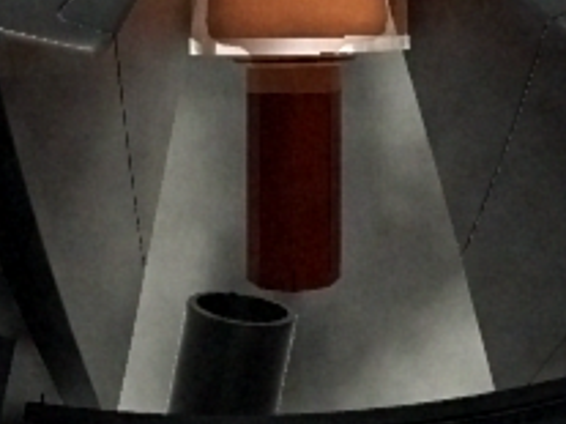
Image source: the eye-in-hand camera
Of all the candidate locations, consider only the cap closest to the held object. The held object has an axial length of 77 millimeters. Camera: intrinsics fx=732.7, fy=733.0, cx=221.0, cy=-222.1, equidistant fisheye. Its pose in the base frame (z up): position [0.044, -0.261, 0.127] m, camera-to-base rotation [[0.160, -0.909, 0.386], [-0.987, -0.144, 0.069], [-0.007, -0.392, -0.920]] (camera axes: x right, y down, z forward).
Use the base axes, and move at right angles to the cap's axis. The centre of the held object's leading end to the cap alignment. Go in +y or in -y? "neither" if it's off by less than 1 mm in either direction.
+y

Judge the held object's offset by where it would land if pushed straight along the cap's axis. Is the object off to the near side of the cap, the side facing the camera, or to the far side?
near

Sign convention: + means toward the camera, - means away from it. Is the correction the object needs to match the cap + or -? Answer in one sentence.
The correction is -.

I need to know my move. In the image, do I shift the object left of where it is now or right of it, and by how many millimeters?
Left of it, 6.5 mm

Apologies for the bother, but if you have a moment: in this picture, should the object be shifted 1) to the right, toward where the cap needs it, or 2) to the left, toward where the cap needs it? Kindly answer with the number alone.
2

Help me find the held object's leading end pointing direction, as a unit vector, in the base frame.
[-0.99, -0.16, -0.02]

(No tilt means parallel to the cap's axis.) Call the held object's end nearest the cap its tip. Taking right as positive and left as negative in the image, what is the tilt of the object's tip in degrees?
9°

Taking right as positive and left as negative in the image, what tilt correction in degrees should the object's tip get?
-9°

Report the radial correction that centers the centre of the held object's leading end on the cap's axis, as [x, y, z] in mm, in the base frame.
[0.0, 5.5, -10.9]

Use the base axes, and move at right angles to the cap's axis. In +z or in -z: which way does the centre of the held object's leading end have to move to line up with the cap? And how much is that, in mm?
-z, 10.9 mm

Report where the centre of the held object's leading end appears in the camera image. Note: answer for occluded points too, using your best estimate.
(293, 278)

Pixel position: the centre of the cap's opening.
(242, 307)

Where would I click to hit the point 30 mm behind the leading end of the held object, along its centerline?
(293, 72)

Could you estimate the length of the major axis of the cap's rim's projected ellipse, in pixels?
95 px

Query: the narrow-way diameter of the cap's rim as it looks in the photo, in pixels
27 px

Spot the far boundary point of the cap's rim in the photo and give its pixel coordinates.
(245, 295)

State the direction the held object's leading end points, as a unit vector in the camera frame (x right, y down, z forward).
[0.00, 0.93, -0.37]

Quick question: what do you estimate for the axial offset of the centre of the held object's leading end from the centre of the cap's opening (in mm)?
8.8 mm

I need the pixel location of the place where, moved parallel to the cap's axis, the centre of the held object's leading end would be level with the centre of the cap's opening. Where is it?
(282, 334)
